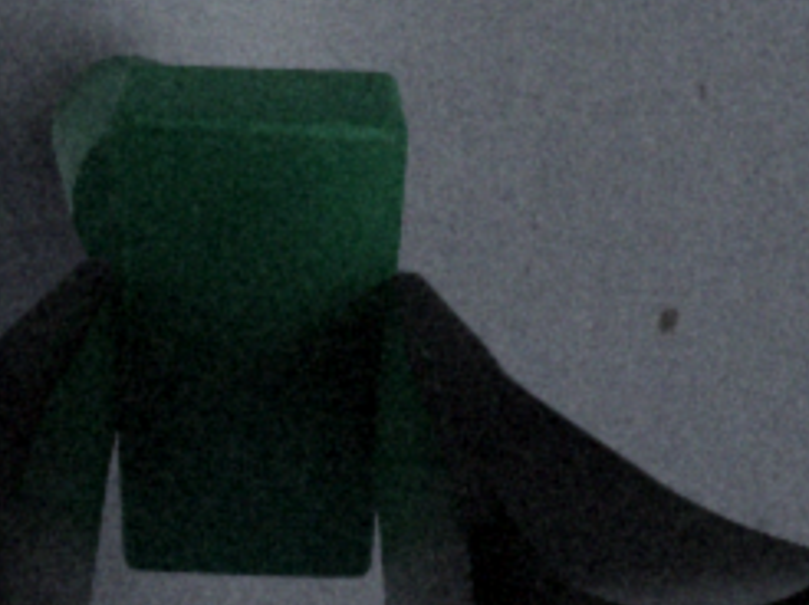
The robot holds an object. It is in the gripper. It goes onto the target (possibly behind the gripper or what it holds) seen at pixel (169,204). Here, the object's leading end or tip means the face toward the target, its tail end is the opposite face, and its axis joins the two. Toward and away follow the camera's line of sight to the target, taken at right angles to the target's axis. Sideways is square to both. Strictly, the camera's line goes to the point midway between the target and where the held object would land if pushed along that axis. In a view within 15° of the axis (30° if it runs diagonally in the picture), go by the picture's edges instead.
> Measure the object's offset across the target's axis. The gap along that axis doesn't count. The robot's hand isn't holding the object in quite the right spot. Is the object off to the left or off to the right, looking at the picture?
It's off to the right.
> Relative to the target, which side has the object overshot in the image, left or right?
Right
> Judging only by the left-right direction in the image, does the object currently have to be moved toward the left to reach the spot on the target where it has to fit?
Yes
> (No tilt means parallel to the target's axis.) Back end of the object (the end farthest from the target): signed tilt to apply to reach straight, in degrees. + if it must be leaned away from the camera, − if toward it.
-4°
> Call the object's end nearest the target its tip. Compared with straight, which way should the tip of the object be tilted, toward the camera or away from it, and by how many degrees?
Away from the camera, 4°
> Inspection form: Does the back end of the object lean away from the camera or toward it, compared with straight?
The back end leans 4° away from the camera.
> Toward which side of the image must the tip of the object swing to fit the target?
Left
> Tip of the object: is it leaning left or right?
Right.
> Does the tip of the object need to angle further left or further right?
Further left
